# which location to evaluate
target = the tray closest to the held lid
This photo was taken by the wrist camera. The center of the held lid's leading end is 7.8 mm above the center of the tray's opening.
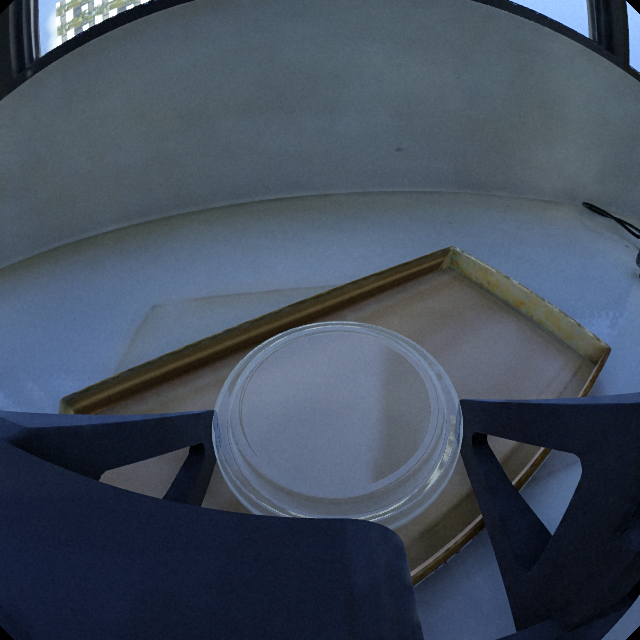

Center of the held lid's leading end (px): (337, 414)
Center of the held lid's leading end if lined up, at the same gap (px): (362, 381)
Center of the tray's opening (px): (361, 394)
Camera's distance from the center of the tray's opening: 12.3 cm
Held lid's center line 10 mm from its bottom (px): (336, 398)

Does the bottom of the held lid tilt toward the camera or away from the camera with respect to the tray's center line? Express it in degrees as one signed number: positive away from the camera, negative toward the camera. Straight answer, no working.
0.4

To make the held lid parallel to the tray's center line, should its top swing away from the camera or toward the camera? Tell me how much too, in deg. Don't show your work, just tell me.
Away, 0.4 deg

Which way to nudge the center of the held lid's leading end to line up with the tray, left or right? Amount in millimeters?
Right, 9 mm

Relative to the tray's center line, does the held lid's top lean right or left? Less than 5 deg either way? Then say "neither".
neither

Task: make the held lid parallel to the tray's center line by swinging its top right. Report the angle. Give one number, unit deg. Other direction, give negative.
-0.6

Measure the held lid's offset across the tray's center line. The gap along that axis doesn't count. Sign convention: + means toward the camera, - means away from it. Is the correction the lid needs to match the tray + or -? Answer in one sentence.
The correction is -.

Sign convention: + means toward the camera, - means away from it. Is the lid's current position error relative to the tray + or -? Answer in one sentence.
The error is +.
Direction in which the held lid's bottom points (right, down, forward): [0.05, 0.76, 0.65]
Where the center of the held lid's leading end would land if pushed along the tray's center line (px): (337, 426)
